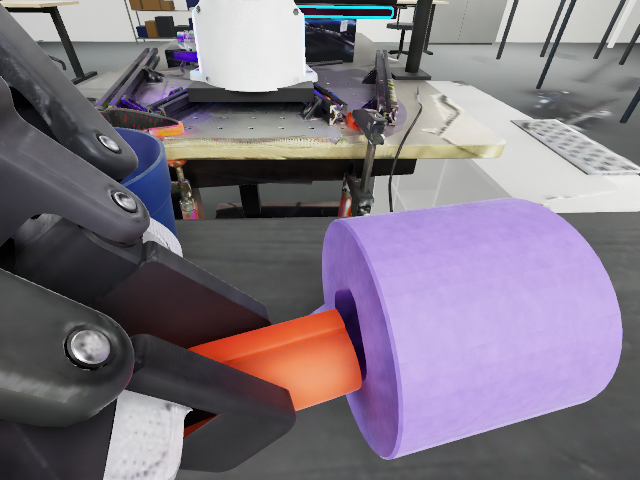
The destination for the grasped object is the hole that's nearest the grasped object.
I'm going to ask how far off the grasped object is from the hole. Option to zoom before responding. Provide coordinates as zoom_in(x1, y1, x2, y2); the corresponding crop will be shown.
zoom_in(220, 250, 400, 430)
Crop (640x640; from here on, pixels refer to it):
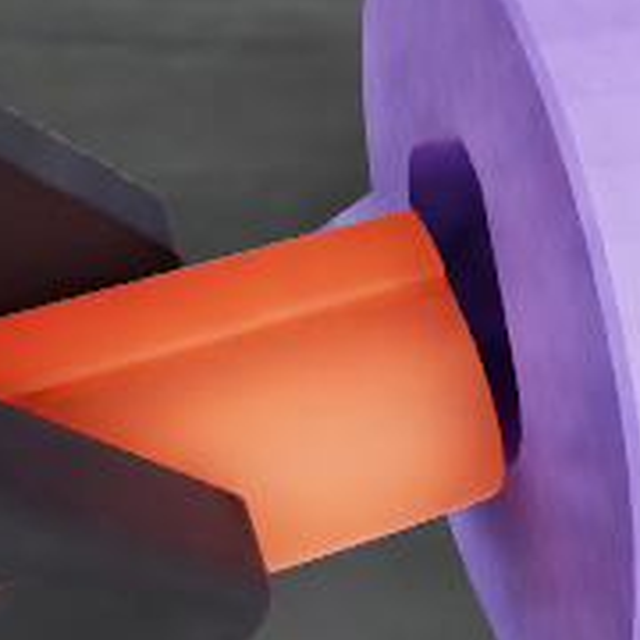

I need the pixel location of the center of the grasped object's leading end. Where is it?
(437, 336)

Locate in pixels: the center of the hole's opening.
(457, 282)

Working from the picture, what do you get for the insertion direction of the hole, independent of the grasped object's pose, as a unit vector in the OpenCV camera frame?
[0.97, -0.14, 0.20]

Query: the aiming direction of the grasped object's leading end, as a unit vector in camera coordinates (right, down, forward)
[0.94, -0.19, 0.28]

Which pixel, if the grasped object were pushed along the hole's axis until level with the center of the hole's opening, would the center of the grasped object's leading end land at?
(456, 332)

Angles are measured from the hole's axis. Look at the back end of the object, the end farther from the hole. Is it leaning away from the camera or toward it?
Toward it

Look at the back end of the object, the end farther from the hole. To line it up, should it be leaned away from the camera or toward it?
Away

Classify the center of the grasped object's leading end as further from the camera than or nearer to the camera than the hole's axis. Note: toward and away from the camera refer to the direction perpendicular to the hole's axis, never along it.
Further

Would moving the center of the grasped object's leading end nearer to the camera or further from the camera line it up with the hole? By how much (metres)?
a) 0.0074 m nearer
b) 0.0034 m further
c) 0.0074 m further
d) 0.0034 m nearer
d
